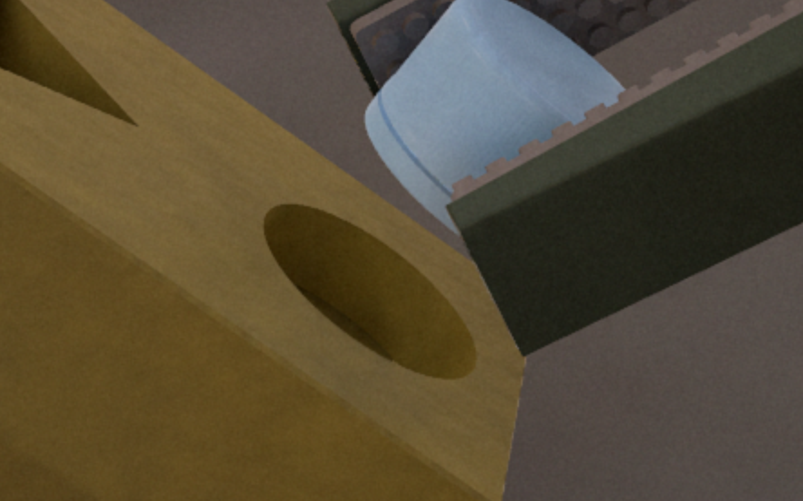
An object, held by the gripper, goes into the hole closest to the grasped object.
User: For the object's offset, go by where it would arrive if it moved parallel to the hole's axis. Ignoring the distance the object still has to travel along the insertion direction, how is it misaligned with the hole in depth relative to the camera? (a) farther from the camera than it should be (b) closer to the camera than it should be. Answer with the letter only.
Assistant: b
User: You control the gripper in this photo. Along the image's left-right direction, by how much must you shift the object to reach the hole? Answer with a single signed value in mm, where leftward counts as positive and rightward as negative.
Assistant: +1.9 mm
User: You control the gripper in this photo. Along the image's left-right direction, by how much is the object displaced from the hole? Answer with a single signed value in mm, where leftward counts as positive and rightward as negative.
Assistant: -1.9 mm
